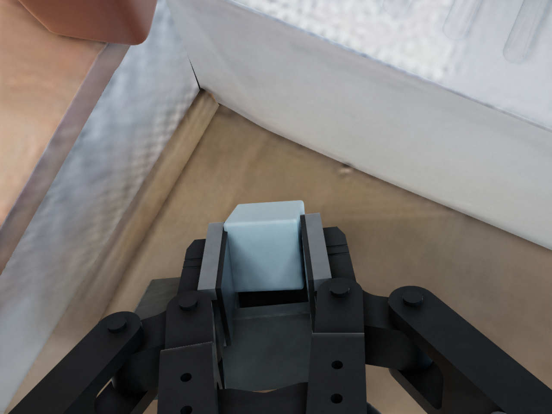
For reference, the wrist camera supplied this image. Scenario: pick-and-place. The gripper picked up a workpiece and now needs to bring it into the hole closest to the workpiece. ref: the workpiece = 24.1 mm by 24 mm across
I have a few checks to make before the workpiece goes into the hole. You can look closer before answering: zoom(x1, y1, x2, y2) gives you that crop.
zoom(190, 210, 340, 360)
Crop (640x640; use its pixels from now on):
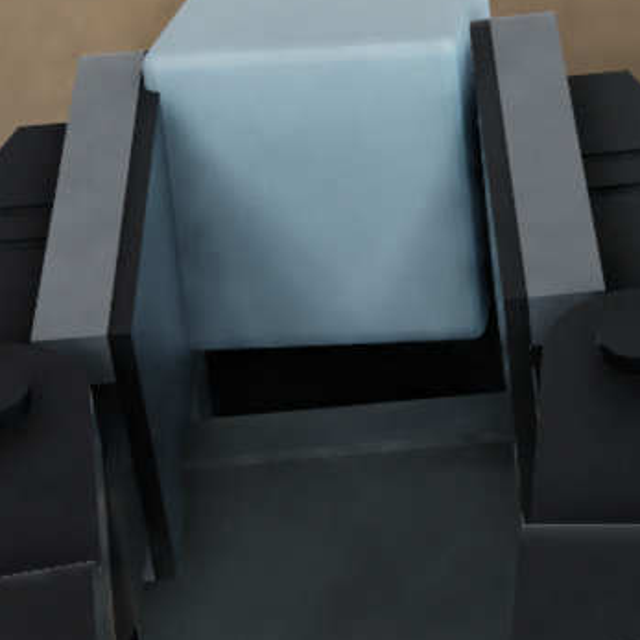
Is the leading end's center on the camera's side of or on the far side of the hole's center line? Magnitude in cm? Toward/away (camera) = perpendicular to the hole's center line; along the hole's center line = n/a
Far side, 0.3 cm
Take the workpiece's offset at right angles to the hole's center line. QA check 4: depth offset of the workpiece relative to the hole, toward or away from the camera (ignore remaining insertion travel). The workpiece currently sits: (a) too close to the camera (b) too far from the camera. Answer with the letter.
b
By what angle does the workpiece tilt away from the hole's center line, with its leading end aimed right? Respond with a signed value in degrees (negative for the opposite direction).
0
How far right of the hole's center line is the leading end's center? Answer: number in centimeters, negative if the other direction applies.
0.0
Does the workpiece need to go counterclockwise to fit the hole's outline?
Yes
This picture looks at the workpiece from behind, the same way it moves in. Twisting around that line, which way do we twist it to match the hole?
Counterclockwise.
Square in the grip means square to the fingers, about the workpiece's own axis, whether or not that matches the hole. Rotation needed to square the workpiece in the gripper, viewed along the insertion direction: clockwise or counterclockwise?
Counterclockwise
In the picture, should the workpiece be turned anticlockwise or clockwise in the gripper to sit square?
anticlockwise
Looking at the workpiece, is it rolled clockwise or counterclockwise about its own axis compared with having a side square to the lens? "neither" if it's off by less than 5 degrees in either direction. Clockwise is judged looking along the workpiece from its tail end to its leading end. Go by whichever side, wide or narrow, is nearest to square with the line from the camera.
Clockwise
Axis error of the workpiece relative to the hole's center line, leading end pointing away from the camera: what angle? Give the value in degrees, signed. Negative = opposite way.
0
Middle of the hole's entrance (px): x=352, y=337
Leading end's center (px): x=351, y=289
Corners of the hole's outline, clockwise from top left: x=199, y=292, x=508, y=263, x=528, y=389, x=176, y=421
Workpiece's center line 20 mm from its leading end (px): x=325, y=52
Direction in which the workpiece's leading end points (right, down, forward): [0.10, 0.96, 0.25]
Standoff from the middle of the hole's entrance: 0.3 cm
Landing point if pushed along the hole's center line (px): x=354, y=321
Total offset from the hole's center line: 0.3 cm
